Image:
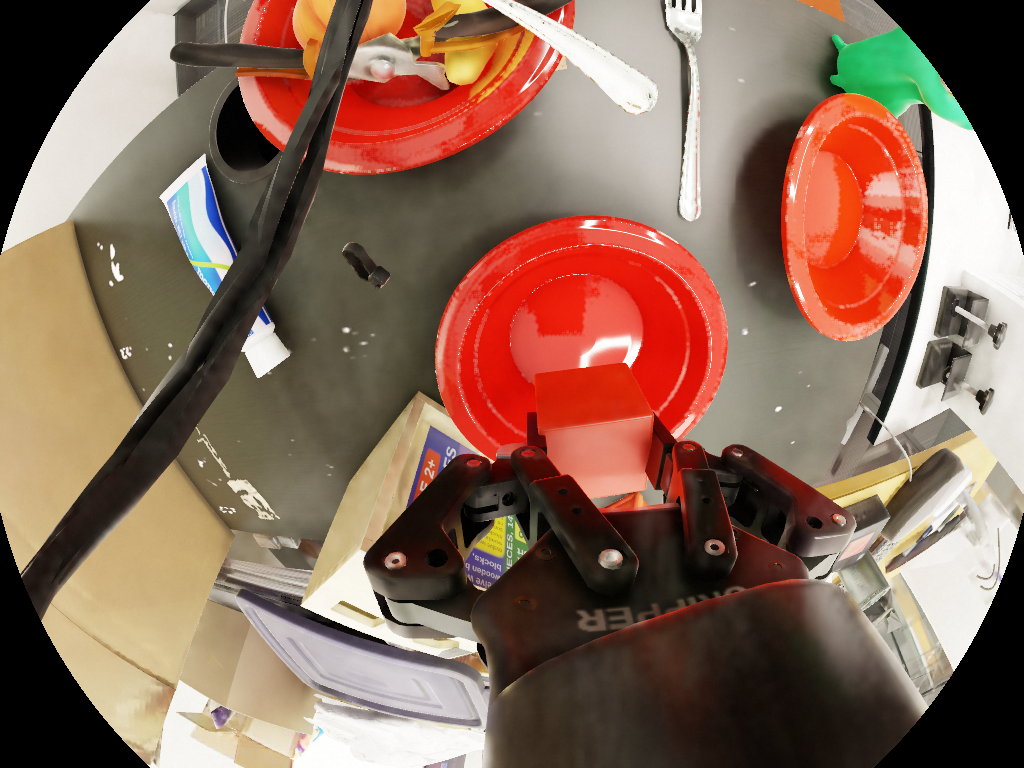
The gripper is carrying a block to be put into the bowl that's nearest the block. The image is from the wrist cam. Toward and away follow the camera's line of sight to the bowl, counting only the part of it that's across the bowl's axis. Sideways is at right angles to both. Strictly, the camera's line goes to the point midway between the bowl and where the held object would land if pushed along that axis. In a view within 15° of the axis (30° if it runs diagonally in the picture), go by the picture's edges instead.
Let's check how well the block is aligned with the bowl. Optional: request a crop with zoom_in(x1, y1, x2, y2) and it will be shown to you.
zoom_in(200, 100, 760, 660)
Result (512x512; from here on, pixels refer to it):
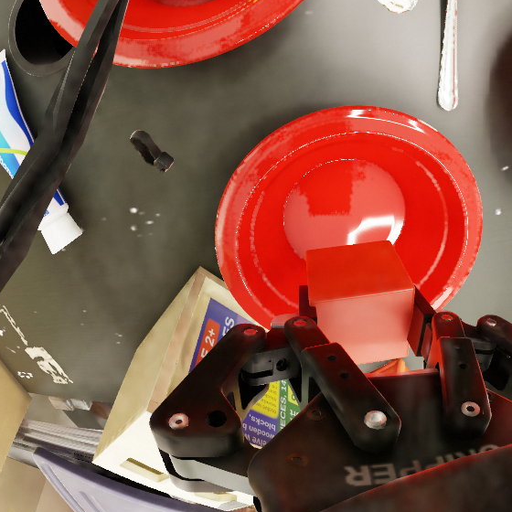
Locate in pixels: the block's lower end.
(350, 278)
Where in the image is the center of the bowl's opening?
(357, 253)
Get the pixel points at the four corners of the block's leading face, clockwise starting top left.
(305, 249), (390, 238), (389, 303), (314, 313)
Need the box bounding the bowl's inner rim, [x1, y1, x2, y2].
[237, 134, 465, 337]
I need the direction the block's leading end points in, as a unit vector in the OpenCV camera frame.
[0.01, -0.51, 0.86]
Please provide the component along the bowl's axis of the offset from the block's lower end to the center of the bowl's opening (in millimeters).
20.3
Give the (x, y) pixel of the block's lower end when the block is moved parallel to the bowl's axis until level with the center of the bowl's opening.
(345, 259)
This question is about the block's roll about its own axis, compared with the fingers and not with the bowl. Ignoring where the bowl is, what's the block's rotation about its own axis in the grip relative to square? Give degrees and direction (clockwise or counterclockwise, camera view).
7.7° counterclockwise
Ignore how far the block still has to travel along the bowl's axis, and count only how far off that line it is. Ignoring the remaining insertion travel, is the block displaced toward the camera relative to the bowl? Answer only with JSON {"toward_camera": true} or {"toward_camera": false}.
{"toward_camera": false}
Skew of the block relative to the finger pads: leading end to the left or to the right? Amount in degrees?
0.1° left
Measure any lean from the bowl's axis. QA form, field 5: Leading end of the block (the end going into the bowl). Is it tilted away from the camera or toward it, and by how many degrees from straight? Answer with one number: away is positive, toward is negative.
1.8°
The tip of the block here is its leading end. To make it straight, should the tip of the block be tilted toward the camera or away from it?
The tip should be tilted 1.8° toward the camera.
